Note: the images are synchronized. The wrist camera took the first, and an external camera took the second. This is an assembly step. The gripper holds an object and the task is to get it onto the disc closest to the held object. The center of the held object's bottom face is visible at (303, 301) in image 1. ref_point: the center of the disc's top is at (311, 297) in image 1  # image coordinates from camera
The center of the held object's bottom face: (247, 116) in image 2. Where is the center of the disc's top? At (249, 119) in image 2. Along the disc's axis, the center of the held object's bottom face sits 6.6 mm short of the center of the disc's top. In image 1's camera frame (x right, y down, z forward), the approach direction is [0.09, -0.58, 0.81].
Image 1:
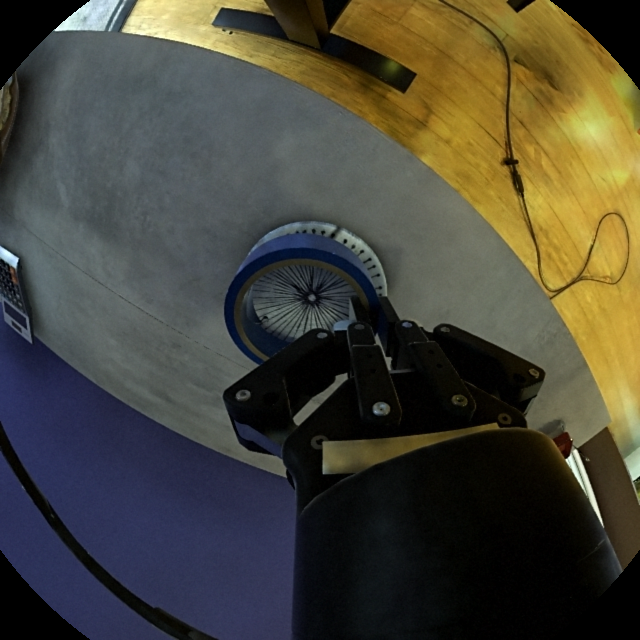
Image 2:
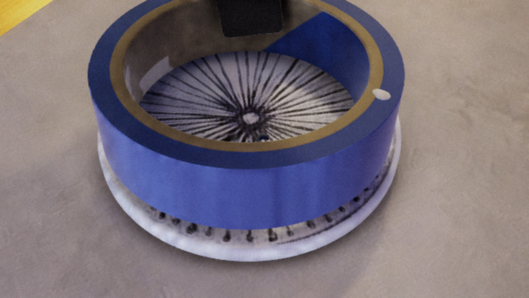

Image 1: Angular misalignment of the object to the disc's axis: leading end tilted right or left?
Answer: Left
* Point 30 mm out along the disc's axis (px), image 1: (305, 323)
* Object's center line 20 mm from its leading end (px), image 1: (301, 318)
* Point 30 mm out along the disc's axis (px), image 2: (249, 53)
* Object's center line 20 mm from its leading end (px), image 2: (247, 67)
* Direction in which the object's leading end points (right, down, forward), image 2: [-0.01, 0.71, 0.70]
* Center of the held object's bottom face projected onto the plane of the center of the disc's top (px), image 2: (247, 129)
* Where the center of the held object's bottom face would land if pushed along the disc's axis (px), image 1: (304, 296)

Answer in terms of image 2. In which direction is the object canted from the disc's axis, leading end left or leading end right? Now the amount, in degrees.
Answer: Left, 1°
